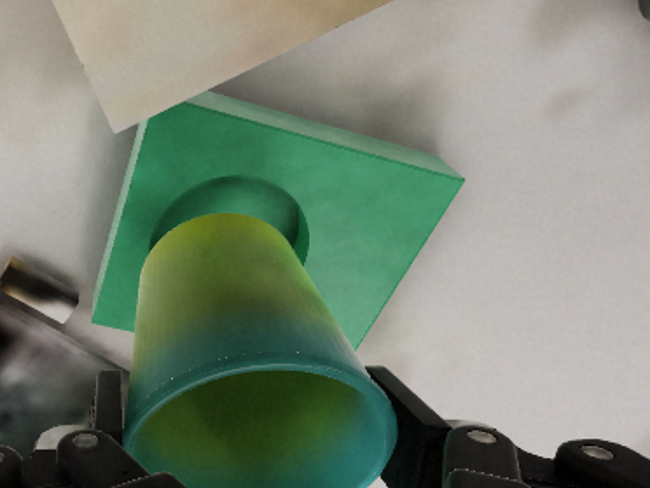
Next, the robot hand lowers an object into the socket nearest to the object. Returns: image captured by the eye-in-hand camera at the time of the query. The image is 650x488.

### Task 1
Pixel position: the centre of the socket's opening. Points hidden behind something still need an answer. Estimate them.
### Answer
(228, 252)

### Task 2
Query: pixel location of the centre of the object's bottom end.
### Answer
(216, 278)

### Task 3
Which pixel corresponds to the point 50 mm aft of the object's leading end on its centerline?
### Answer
(239, 386)

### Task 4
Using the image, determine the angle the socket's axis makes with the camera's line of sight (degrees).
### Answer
30 degrees

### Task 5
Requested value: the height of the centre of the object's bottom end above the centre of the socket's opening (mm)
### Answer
20.9 mm

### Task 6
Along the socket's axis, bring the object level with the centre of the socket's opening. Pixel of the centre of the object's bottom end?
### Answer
(209, 248)

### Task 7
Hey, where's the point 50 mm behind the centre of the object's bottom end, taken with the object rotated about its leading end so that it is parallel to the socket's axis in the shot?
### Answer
(239, 375)

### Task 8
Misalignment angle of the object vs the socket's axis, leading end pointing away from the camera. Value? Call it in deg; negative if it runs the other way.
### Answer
-5

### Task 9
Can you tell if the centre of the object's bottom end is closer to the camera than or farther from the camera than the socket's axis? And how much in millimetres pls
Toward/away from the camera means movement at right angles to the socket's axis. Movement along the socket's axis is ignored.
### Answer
closer, 3.8 mm

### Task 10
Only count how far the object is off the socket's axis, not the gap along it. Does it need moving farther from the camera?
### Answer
Yes.
